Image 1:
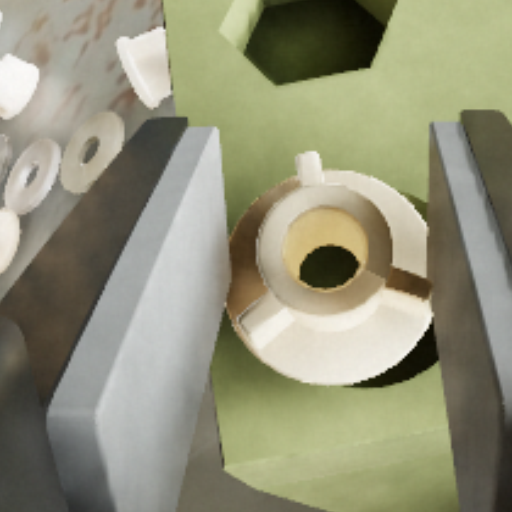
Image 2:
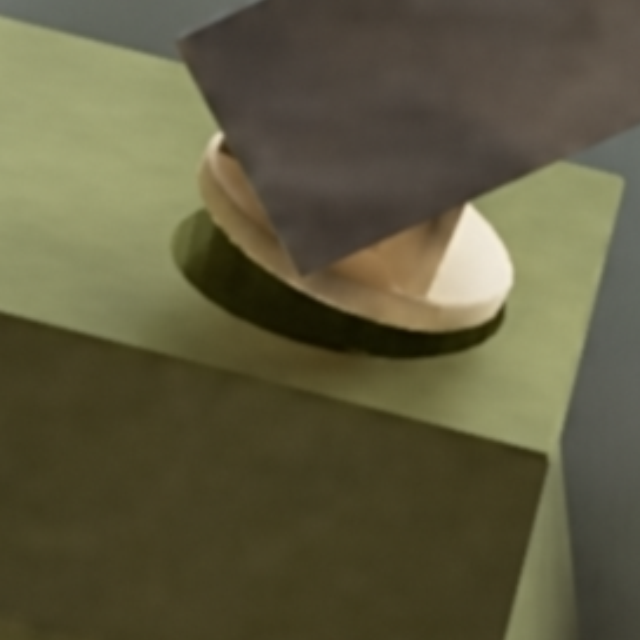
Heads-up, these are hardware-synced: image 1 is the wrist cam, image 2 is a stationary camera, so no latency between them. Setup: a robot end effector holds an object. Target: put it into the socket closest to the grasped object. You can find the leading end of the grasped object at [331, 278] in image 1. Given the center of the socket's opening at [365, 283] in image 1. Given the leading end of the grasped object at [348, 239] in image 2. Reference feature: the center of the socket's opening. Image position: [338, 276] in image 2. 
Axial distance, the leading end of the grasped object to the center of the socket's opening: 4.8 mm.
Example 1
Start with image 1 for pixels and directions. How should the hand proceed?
Swing the object's tail end 11° away from the viewer, pivoting on its leading end. Shift the object 4 mm to the right. Then guide it straight in.
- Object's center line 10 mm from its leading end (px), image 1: [327, 263]
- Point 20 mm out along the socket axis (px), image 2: [396, 29]
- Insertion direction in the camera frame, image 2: [-0.21, 0.91, 0.36]
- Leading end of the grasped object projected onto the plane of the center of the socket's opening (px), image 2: [334, 298]
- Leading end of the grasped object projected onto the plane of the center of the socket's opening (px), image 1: [334, 291]
